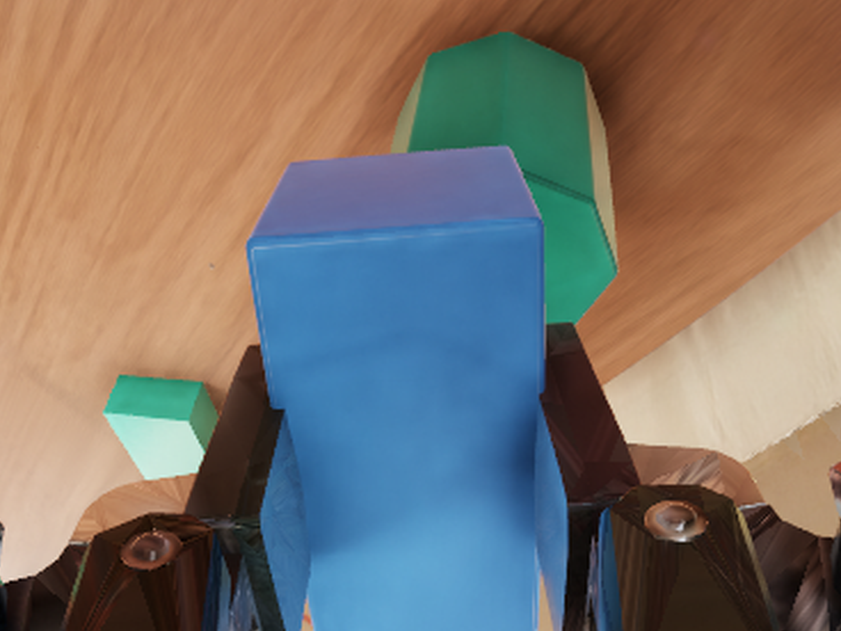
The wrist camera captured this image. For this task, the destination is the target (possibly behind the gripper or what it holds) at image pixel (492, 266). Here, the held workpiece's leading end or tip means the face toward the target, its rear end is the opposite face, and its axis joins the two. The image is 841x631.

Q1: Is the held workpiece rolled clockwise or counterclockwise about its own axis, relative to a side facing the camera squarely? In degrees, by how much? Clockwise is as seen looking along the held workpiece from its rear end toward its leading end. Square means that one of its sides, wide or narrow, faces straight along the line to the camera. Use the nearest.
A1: counterclockwise, 3 degrees

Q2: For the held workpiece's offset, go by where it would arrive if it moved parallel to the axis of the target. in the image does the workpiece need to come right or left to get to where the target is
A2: right

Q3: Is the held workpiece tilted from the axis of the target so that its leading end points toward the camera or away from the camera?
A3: away

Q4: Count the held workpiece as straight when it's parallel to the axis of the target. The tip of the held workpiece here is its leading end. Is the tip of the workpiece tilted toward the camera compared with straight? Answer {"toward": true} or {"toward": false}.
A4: {"toward": false}

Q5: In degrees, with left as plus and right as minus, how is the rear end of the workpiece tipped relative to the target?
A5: -6°

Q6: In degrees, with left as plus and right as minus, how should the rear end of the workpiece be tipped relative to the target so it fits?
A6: +6°

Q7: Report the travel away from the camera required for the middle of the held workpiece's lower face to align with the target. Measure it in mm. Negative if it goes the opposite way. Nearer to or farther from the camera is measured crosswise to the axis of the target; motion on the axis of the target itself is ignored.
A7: -0.7
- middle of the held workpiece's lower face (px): [414, 357]
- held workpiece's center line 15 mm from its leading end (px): [414, 415]
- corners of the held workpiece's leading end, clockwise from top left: [286, 159], [511, 143], [518, 514], [335, 524]
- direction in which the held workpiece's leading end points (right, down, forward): [0.03, -0.32, 0.95]
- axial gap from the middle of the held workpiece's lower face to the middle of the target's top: 19.3 mm
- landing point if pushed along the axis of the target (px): [429, 262]
